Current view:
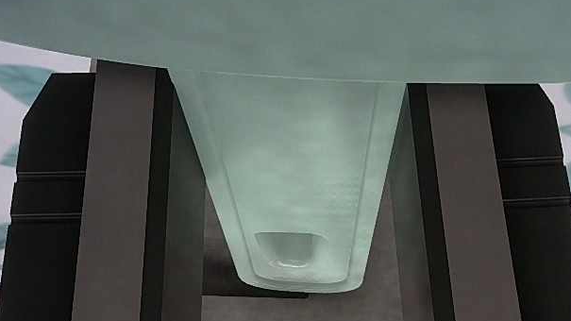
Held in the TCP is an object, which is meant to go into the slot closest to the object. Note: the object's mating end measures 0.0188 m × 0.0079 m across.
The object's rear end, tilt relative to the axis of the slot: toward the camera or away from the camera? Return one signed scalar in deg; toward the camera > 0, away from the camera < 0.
8
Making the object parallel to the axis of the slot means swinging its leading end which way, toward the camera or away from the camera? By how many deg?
toward, 8 deg
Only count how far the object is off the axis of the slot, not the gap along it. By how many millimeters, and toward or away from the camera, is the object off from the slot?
1.2 mm toward the camera.
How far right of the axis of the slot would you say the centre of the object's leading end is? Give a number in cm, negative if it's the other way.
0.92
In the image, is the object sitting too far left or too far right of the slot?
Right
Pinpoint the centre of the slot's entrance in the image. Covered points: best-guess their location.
(243, 267)
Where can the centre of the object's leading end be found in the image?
(302, 268)
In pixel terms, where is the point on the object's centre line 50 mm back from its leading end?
(306, 147)
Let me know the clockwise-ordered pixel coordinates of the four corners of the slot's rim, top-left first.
(179, 236), (310, 240), (308, 299), (173, 294)
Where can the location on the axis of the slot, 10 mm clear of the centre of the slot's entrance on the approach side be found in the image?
(239, 241)
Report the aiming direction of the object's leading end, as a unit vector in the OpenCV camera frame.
[-0.08, 0.27, 0.96]
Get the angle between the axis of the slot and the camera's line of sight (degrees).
23 deg
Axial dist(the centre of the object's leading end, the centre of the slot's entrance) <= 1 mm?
yes
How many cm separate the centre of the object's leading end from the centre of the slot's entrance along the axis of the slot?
0.05 cm
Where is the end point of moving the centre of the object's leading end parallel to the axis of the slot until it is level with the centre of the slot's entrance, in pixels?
(302, 269)
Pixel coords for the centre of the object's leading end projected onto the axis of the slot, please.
(243, 266)
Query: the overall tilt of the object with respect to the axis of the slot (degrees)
8 deg
